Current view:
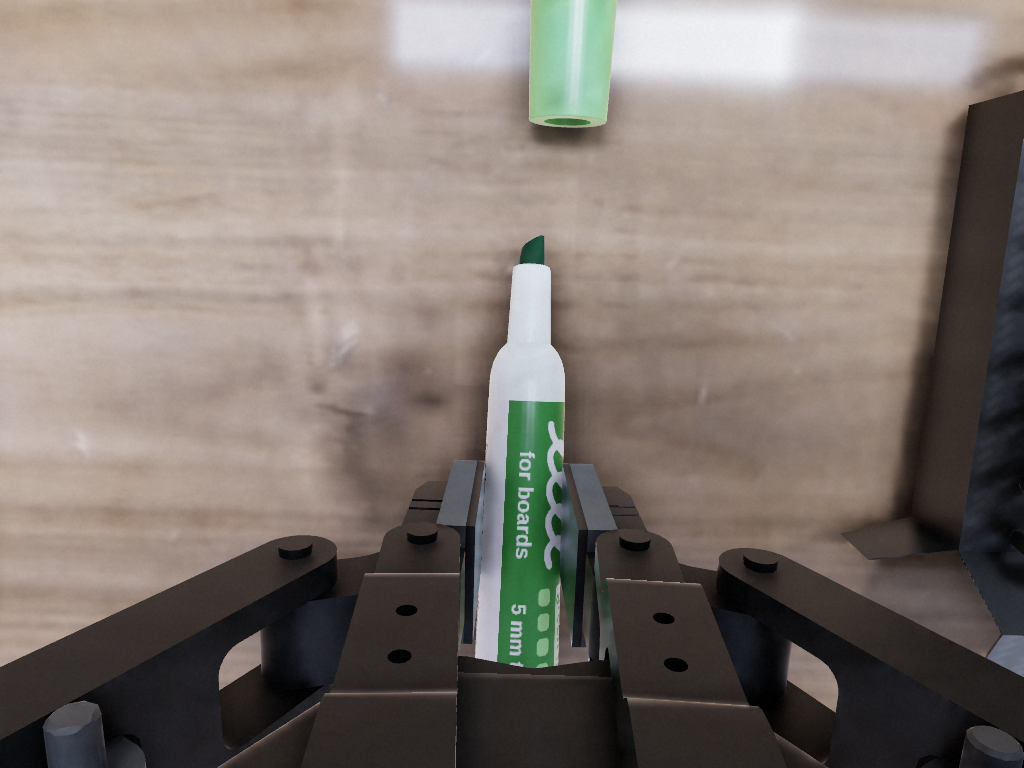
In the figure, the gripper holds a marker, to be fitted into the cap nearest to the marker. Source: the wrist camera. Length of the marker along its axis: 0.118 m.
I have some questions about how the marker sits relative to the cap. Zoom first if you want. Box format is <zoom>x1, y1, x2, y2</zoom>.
<zoom>360, 80, 690, 410</zoom>
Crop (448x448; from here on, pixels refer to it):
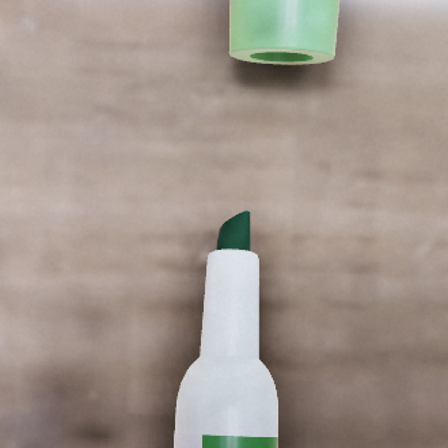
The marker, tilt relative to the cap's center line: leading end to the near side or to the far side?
Far side
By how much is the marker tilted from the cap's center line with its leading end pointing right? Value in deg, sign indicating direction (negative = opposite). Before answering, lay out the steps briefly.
Leading end at (240, 211)
30 mm back along its center line: (232, 402)
If it were straight, that would be at (231, 399)
The difference has a component of 1.9 px right
At about 6.27 px/mm, that's 1.9 / 6.27 = 0.3 mm
Its tail end leans asin(0.3 / 30) = 1° that way, so its leading end points left
Final answer: -1
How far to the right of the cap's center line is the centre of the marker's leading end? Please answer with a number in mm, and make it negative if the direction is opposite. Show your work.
Leading end at (240, 211), cap at (281, 56)
Gap along the axis ≈ 22.8 mm
Pushed straight in, it lands at (247, 58)
Its miss has a component of 34.2 px left
Scale that way ≈ 6.65 px/mm
Offset = 34.2 / 6.65 = 5.1 mm
Final answer: -5.1
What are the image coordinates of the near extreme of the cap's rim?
(282, 51)
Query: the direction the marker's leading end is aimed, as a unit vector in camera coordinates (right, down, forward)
[0.04, -1.00, 0.01]
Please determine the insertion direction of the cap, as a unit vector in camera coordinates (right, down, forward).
[0.04, -0.98, -0.20]
